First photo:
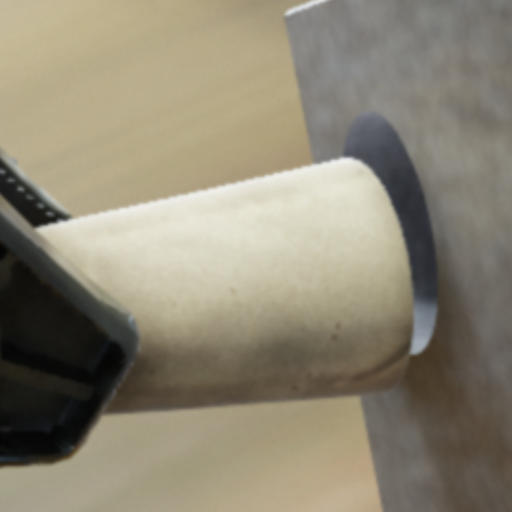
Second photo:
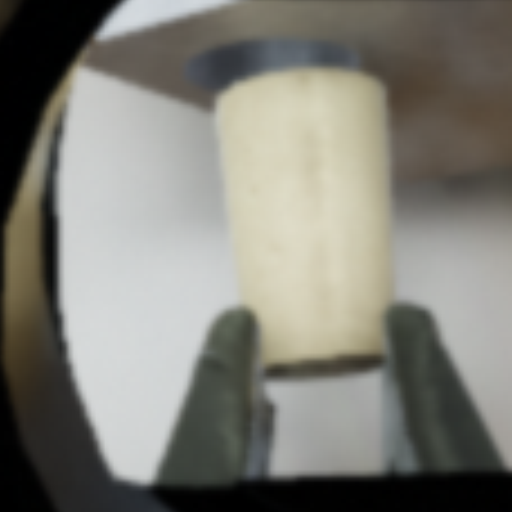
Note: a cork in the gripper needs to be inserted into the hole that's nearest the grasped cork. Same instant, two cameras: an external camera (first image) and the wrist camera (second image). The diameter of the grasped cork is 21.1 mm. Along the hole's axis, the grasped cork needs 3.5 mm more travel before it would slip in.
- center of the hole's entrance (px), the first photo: (388, 232)
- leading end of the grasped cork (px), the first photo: (366, 275)
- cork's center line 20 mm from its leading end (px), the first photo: (153, 307)
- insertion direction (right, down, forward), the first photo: [0.96, -0.18, 0.23]
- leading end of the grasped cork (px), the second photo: (300, 99)
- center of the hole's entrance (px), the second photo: (271, 68)
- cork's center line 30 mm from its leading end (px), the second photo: (322, 365)
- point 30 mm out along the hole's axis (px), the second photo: (284, 333)
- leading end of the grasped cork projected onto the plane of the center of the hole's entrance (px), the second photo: (299, 71)
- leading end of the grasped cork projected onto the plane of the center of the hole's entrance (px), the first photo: (403, 268)

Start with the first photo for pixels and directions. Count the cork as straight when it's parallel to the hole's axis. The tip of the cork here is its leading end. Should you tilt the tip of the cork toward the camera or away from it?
toward

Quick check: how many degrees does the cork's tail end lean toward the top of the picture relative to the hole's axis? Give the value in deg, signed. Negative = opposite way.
3

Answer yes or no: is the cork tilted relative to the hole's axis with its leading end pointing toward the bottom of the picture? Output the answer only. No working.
yes

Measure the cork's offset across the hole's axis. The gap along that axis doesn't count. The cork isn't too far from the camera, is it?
No, it isn't.

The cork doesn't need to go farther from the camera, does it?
Yes, it does.

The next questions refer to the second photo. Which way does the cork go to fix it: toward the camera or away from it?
Toward the camera, 1.8 mm.
